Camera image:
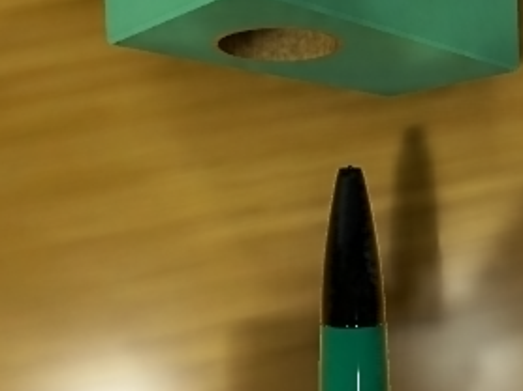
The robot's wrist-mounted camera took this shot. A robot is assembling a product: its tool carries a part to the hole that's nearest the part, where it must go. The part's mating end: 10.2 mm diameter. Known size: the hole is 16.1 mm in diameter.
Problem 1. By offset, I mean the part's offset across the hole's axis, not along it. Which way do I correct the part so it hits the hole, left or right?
left
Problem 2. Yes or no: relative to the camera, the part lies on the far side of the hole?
Yes
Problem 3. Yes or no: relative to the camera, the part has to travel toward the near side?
Yes
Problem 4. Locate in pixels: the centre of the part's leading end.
(350, 165)
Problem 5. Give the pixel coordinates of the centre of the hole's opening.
(278, 46)
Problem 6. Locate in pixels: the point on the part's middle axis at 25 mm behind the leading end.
(353, 339)
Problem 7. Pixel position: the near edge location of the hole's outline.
(274, 28)
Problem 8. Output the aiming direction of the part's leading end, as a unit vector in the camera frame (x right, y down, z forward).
[-0.02, -1.00, -0.05]
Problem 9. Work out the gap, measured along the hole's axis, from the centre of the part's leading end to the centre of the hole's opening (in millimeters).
15.9 mm
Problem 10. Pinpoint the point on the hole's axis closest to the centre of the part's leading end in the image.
(283, 164)
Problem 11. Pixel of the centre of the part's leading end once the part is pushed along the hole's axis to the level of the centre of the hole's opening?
(345, 52)
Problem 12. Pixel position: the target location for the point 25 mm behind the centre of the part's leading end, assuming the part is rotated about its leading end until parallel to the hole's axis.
(356, 339)
